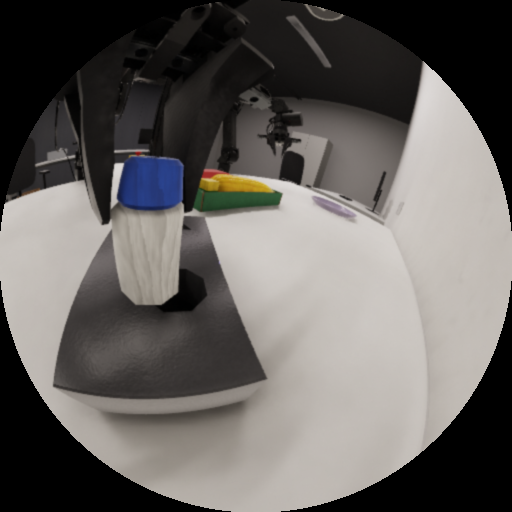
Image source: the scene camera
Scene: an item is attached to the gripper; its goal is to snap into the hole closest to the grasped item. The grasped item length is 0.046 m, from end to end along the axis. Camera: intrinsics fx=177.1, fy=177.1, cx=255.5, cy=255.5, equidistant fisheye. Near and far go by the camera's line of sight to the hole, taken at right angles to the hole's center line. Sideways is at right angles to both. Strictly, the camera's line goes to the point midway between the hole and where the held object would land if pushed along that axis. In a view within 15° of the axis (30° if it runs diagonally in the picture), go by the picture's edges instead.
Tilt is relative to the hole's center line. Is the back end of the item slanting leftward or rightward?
It slants rightward.
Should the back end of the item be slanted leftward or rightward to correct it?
It should be slanted leftward.
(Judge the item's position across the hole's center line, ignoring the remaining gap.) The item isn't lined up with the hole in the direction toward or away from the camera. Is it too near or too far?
Too near
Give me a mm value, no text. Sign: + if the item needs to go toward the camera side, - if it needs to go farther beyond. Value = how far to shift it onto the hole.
-6.9
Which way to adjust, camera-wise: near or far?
Far.
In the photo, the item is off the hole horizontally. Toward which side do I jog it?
The right side
